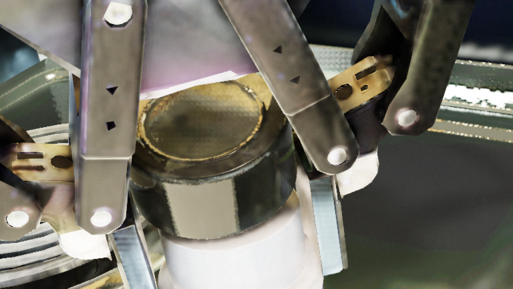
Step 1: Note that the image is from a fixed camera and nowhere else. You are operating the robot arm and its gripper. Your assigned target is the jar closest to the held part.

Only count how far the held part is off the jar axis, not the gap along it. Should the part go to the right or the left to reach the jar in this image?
The right

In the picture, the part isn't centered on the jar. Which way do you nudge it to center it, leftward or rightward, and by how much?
Rightward, 2 mm

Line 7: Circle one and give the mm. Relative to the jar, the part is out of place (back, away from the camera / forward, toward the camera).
Back, away from the camera, 4 mm

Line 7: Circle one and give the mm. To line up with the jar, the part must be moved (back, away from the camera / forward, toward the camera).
Forward, toward the camera, 4 mm

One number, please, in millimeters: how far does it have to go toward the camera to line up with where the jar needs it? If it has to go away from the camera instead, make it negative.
+4 mm

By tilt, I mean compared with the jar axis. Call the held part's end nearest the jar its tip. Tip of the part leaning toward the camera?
No

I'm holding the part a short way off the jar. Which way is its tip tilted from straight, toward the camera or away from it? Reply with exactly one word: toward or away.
away

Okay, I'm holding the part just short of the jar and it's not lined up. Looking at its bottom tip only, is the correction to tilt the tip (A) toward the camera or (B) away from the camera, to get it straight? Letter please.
A
